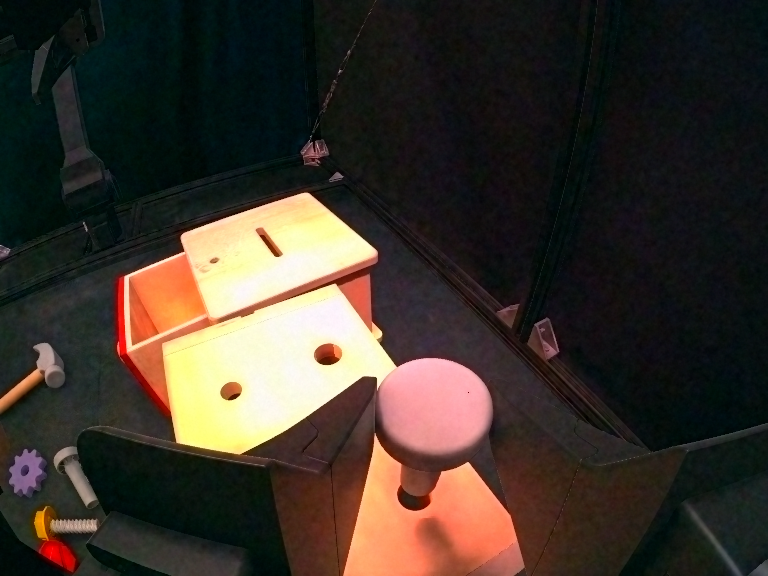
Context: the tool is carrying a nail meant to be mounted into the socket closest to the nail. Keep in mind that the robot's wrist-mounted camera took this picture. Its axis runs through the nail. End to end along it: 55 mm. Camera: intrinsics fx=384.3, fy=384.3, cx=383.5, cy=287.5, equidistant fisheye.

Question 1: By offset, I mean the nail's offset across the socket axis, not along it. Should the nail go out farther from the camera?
Yes

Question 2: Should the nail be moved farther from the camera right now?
Yes
